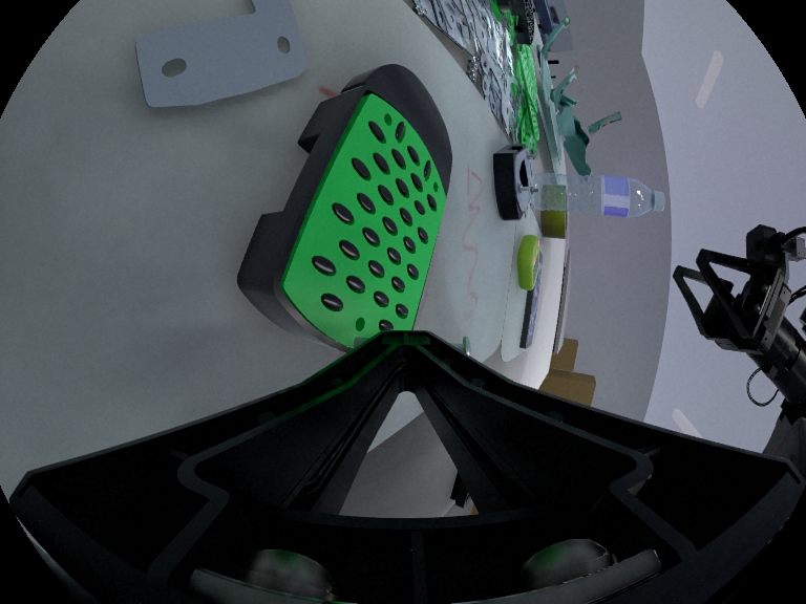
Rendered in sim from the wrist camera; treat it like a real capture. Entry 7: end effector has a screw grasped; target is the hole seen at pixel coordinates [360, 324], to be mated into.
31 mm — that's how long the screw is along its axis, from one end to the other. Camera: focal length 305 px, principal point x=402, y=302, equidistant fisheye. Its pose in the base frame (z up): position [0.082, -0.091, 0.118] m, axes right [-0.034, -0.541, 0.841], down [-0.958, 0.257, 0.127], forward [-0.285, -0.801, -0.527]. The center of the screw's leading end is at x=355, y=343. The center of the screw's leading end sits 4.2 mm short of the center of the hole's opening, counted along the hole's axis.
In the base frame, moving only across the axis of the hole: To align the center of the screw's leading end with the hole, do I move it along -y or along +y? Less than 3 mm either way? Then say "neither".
-y

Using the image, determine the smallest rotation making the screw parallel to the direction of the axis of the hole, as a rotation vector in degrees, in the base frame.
[-25, 3, 0]

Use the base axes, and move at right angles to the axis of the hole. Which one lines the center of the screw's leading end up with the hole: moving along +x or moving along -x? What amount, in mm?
3 mm +x
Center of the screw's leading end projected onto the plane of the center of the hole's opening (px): x=344, y=340
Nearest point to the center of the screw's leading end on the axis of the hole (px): x=371, y=326

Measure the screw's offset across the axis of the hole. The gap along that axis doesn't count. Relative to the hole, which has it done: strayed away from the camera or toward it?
toward

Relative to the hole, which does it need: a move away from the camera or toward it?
away

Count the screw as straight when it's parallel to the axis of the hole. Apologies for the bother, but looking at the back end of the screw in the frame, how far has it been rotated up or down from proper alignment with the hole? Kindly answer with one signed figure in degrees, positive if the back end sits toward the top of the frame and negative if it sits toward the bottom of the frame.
+9°

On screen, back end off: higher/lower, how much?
Higher, 9°

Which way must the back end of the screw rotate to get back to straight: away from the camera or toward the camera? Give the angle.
Toward the camera, 23°

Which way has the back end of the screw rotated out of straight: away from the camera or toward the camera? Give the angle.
Away from the camera, 23°
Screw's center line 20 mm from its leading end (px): x=428, y=349

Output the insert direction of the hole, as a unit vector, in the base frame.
[0.00, 0.00, -1.00]
